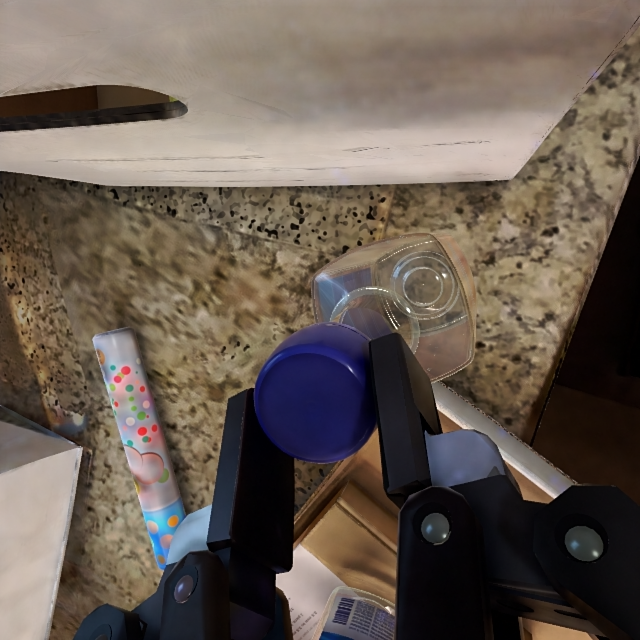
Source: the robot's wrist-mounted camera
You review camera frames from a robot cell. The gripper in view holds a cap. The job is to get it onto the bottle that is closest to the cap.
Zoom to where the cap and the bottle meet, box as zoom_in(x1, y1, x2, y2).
zoom_in(260, 250, 480, 470)
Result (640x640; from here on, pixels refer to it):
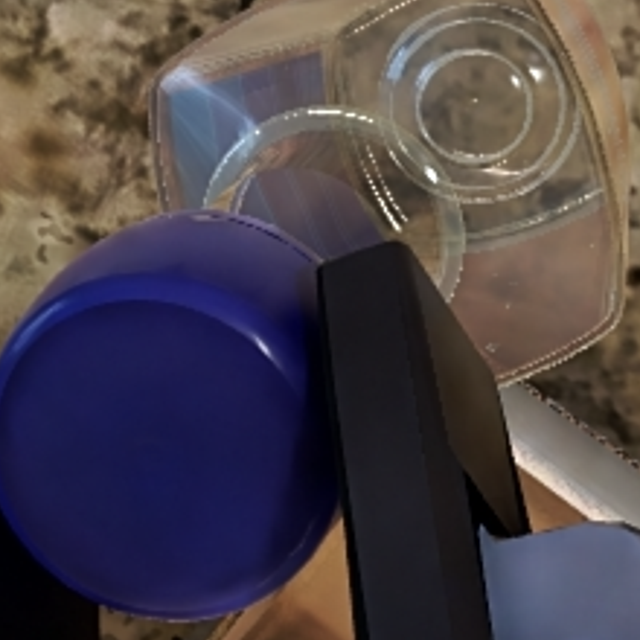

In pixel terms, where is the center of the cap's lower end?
(210, 364)

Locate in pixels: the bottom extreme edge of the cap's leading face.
(211, 514)

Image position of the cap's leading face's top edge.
(210, 205)

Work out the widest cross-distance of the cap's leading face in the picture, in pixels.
325 px

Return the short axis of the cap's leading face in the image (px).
298 px

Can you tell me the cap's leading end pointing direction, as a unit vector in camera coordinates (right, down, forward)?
[0.24, -0.22, 0.95]

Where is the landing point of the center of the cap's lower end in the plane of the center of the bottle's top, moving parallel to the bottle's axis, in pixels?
(275, 303)

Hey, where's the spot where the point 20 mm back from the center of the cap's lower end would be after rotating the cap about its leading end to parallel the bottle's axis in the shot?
(133, 437)

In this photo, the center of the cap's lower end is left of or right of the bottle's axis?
Left

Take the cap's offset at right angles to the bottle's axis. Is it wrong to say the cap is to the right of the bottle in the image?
Yes

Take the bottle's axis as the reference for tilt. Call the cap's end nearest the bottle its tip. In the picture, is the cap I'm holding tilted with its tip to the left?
Yes

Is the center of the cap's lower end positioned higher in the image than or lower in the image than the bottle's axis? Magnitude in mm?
Lower, 4 mm

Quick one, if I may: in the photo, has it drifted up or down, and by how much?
Down, 4 mm

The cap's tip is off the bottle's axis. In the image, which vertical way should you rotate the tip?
Down
